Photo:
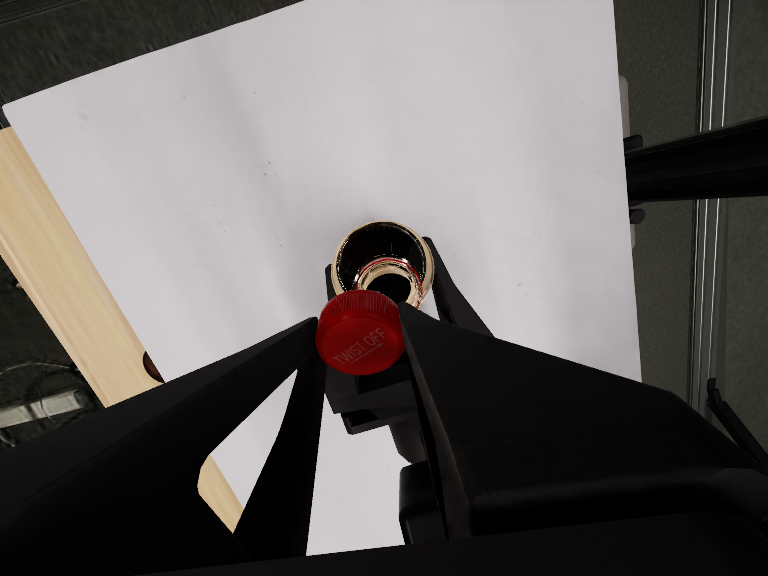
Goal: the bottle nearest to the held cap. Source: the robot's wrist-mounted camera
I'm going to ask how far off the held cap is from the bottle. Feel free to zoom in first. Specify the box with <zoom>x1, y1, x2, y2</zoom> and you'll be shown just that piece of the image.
<zoom>240, 210, 440, 410</zoom>
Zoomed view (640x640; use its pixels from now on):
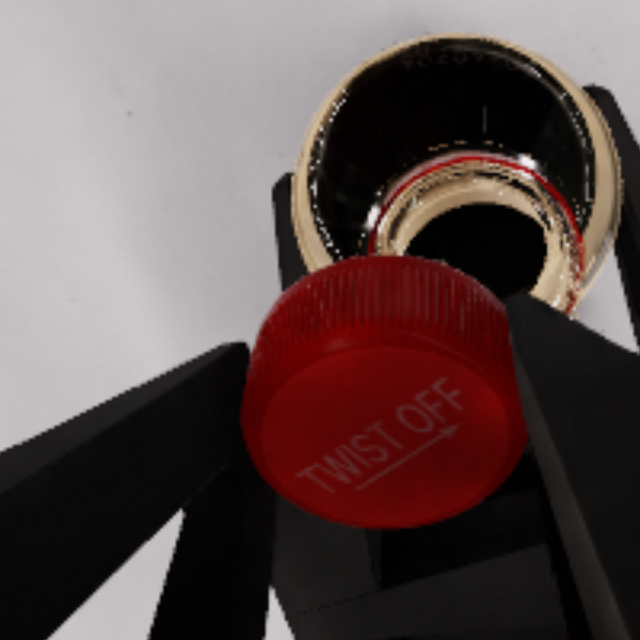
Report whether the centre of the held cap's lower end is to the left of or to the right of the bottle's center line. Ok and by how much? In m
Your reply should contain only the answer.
left, 0.0119 m
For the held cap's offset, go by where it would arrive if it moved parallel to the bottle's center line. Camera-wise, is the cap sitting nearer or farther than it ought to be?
farther
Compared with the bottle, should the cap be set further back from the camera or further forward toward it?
Further forward
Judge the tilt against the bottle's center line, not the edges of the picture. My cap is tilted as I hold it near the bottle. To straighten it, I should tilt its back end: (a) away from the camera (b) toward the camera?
b
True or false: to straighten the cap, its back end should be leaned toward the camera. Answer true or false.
true
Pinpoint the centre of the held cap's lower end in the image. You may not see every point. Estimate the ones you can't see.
(388,361)
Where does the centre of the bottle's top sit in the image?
(482,288)
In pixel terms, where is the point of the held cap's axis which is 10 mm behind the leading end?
(387,424)
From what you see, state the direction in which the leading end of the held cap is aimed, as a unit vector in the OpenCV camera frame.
[-0.05, -0.55, 0.83]
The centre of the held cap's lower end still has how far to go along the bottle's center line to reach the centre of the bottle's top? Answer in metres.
0.0118 m
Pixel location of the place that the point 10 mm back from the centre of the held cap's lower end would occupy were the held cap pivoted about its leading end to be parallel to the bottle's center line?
(386,397)
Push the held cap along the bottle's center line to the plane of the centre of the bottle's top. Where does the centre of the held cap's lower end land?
(391,326)
